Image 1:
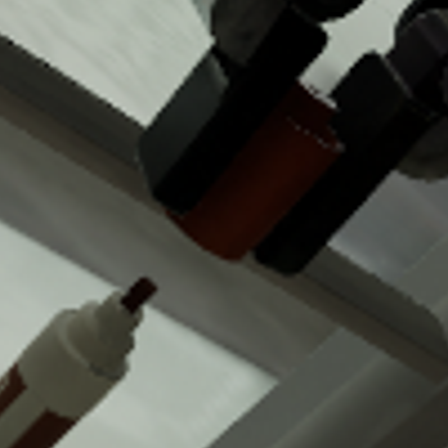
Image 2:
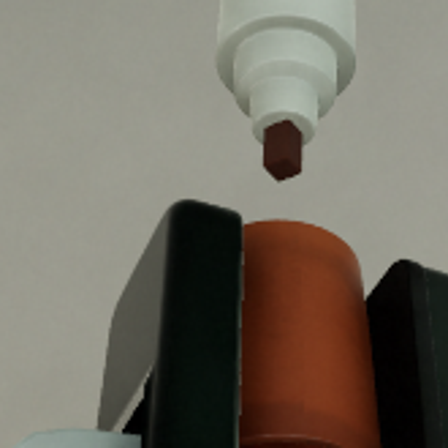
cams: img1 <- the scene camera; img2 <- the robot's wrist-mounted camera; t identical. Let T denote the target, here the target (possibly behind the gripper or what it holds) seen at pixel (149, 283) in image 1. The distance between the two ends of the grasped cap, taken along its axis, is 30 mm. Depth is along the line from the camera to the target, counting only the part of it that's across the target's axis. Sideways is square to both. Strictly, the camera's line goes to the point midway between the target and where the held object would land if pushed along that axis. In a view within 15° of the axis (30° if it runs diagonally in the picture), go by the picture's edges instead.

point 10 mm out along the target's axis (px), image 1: (184, 246)
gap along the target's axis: 14.5 mm
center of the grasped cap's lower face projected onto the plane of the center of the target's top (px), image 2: (280, 170)
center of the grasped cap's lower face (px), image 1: (200, 228)
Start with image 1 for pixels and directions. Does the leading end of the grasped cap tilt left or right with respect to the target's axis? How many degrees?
right, 3°
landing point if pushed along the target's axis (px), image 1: (148, 283)
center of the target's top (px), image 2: (282, 170)
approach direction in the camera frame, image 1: [-0.57, 0.63, 0.53]
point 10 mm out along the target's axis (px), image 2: (280, 241)
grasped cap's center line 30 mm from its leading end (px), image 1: (315, 92)
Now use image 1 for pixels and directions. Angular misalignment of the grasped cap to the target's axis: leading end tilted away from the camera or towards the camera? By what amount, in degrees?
towards, 5°
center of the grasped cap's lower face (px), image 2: (277, 275)
